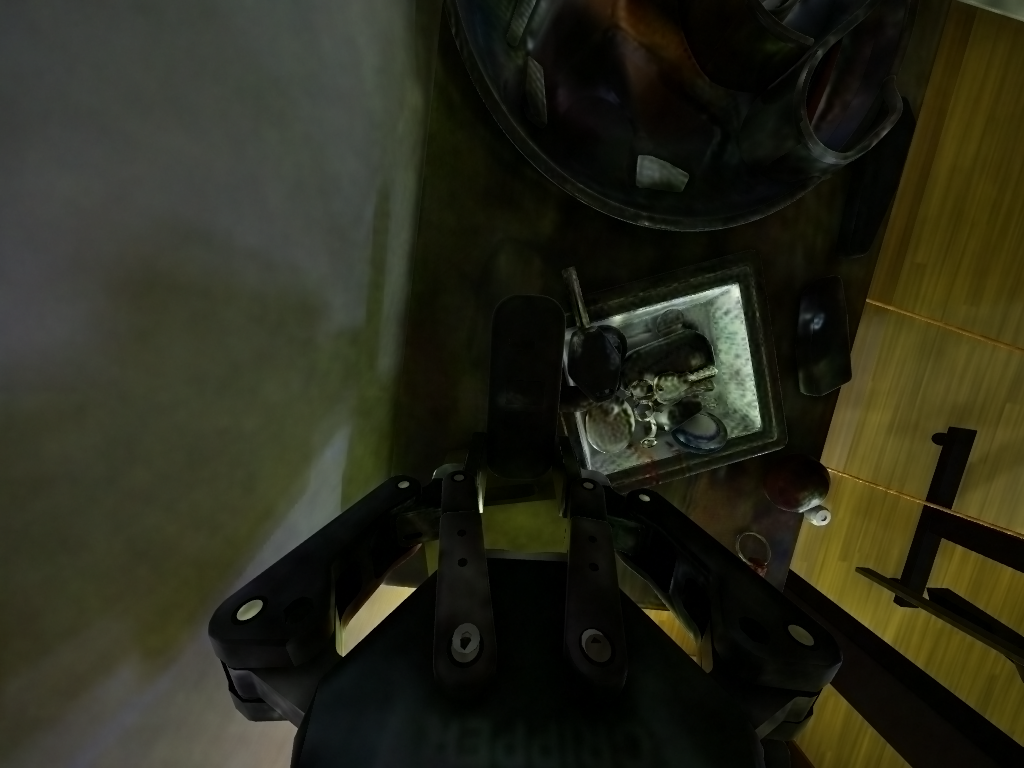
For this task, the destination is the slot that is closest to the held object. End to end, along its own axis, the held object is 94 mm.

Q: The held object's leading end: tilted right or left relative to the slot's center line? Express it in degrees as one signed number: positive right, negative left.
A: -8
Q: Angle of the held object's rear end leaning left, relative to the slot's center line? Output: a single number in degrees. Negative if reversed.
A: -8
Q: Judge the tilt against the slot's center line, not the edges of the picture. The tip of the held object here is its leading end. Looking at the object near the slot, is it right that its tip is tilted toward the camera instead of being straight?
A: No
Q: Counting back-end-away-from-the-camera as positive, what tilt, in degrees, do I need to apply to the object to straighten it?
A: 2 degrees
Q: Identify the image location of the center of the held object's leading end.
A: (518, 478)
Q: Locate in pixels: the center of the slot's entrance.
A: (502, 492)
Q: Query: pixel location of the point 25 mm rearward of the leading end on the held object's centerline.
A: (521, 432)
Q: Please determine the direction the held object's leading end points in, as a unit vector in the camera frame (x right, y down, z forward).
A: [-0.06, 0.99, 0.15]
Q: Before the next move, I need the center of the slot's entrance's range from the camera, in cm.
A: 17.3 cm
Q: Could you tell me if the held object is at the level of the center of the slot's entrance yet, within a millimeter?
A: No
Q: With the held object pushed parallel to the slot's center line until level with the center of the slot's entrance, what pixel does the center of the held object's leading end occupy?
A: (519, 491)
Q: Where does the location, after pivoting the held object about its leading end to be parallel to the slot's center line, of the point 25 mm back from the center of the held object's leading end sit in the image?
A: (514, 432)
